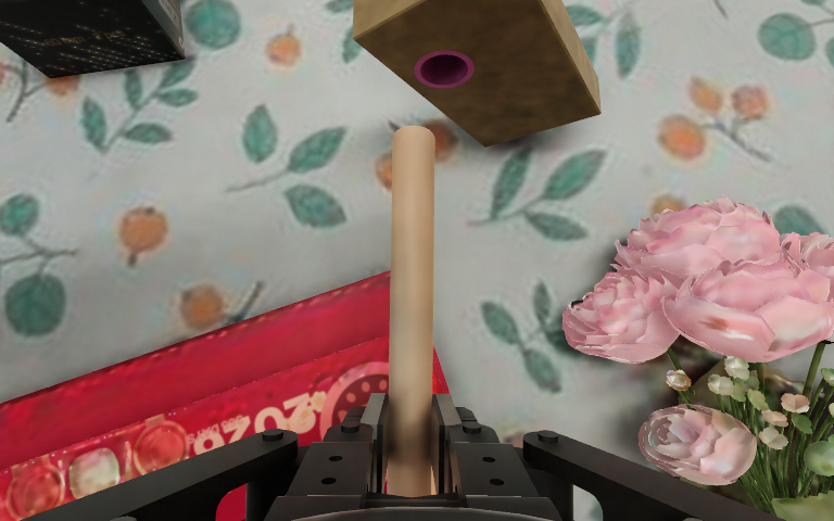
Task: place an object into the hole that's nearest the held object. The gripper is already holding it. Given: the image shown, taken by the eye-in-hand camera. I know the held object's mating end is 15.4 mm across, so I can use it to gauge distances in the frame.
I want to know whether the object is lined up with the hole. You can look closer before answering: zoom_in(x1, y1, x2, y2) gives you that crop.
zoom_in(220, 0, 550, 330)
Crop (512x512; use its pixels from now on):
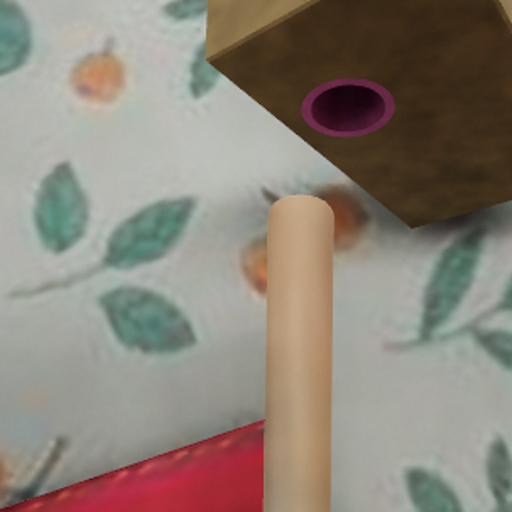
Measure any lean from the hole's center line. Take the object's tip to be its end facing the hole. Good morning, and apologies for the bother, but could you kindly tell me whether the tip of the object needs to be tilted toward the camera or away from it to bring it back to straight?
Away
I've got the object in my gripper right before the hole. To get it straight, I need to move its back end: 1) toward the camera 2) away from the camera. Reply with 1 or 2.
1
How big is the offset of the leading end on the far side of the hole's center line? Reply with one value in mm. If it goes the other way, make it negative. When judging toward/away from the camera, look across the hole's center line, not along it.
-10.7
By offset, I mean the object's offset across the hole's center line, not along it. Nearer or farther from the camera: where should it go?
farther
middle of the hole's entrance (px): (348, 109)
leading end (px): (301, 199)
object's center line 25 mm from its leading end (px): (299, 304)
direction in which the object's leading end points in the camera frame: [0.01, -1.00, 0.06]
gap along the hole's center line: 30.7 mm
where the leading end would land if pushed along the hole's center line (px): (301, 82)
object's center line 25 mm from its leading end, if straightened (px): (300, 300)
